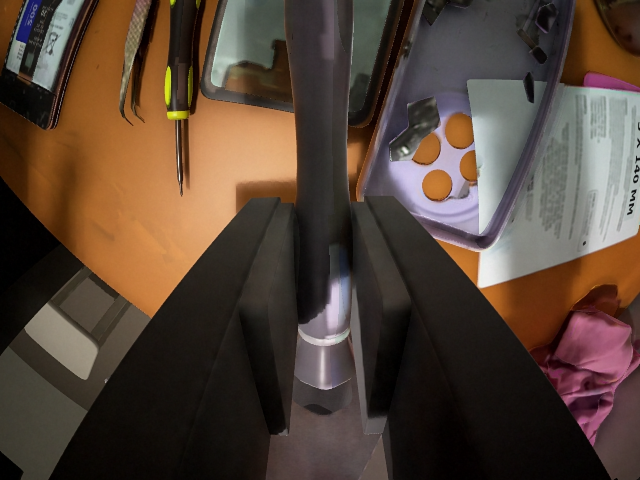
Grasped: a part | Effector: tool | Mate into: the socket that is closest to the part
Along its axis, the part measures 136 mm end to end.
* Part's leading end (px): [324, 367]
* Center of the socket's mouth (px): [321, 388]
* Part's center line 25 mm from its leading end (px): [323, 294]
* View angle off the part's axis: 41 deg
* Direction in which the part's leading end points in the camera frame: [0.02, 0.91, 0.41]
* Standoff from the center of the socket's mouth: 11 mm
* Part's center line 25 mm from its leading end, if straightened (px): [337, 297]
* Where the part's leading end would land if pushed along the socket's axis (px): [320, 389]
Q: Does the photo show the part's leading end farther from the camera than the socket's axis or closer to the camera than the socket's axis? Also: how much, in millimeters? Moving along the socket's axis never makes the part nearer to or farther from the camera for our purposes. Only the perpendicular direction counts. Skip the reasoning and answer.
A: 1 mm closer
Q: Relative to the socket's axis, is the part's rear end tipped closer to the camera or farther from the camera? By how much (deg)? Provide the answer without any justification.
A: 1 deg farther
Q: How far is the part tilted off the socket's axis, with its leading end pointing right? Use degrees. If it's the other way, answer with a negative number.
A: 8
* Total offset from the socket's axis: 1 mm
